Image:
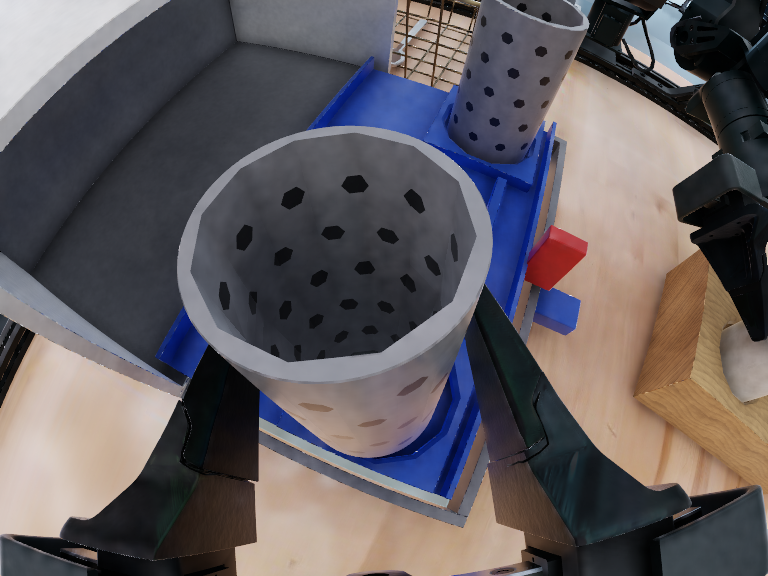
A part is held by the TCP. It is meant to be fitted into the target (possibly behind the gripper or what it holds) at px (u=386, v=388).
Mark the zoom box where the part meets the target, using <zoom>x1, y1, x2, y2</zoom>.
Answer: <zoom>130, 126, 580, 576</zoom>
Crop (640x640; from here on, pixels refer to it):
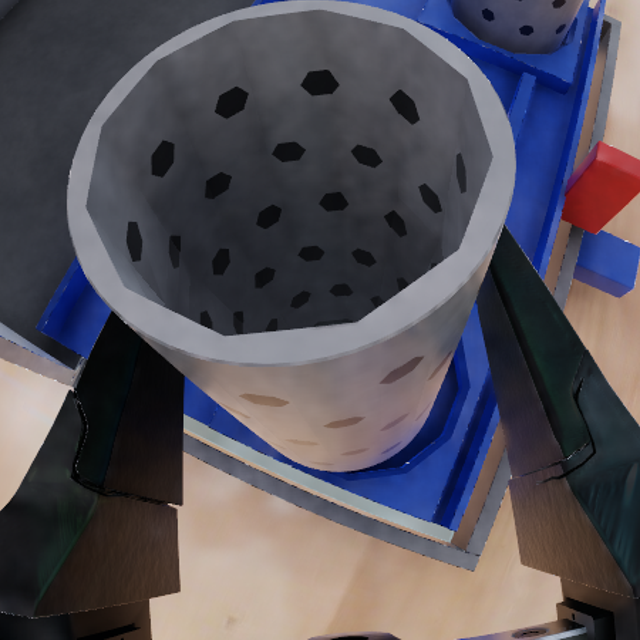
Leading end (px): (339, 375)
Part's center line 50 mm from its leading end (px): (323, 313)
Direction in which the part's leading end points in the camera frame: [0.03, 0.51, 0.86]
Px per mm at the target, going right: 3.2
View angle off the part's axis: 16 degrees

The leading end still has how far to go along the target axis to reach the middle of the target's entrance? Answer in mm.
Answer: Hard to tell when looking along the axis: probably 0 to 10 mm. A look from the side would help.
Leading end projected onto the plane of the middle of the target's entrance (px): (338, 378)
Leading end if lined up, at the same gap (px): (366, 369)

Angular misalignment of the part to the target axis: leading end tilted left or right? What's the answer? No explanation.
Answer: Right

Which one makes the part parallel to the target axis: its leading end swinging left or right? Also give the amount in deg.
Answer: Left, 6 degrees

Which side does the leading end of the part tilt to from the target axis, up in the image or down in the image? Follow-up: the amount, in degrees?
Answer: Down, 6 degrees

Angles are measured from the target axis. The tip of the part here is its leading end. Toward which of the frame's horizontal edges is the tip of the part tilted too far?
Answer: Toward the bottom edge

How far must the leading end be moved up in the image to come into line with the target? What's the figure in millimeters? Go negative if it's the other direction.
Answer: 2

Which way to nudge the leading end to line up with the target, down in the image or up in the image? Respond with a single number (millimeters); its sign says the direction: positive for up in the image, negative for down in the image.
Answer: 2
